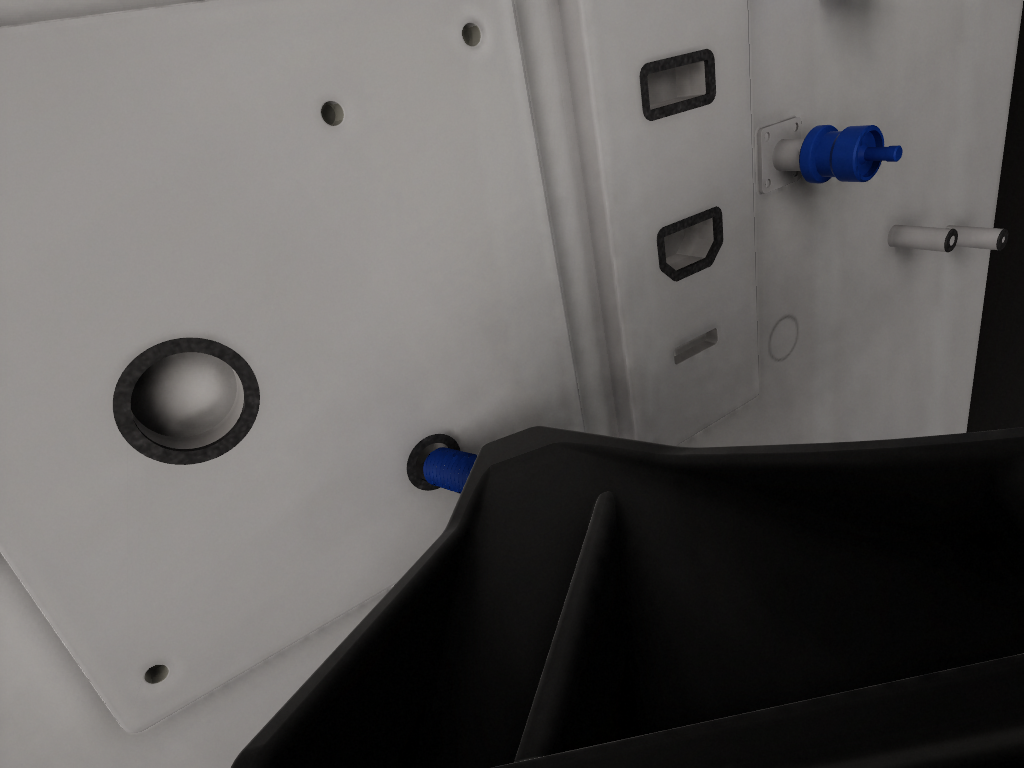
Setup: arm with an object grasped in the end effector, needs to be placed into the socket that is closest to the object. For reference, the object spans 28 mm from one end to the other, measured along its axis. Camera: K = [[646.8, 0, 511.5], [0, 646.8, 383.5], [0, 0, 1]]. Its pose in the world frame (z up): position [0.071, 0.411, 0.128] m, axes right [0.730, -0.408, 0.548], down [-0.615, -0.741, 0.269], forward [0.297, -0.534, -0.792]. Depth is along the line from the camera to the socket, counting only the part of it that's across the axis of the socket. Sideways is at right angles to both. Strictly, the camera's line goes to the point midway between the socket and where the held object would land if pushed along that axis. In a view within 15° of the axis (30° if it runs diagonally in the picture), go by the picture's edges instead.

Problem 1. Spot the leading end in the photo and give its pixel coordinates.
(439, 466)

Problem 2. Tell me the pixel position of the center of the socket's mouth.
(434, 462)

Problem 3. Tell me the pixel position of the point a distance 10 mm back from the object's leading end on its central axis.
(467, 473)

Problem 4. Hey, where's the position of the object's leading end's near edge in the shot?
(426, 455)

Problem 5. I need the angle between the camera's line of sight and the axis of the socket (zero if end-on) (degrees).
36

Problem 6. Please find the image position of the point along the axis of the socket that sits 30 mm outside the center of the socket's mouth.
(512, 525)

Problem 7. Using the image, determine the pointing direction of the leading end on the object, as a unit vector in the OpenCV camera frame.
[-0.64, -0.05, 0.77]

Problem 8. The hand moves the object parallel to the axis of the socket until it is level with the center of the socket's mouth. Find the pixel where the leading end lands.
(434, 462)

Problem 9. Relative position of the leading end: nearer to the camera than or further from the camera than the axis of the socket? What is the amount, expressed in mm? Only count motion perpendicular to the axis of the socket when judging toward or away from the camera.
0 mm

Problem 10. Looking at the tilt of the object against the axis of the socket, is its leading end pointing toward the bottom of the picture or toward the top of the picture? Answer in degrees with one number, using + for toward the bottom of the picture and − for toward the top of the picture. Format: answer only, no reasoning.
13

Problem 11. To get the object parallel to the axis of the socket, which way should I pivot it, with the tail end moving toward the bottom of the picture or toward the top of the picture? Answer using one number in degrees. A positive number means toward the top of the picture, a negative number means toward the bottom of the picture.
-13

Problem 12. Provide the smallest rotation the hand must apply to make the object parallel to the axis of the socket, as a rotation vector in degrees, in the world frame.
[7, -12, 0]

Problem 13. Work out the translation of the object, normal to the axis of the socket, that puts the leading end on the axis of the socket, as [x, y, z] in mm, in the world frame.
[0.0, -0.1, 0.0]

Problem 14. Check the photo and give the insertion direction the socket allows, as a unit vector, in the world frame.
[0.00, 0.00, -1.00]

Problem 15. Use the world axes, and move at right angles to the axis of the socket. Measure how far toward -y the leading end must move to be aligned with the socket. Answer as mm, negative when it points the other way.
0
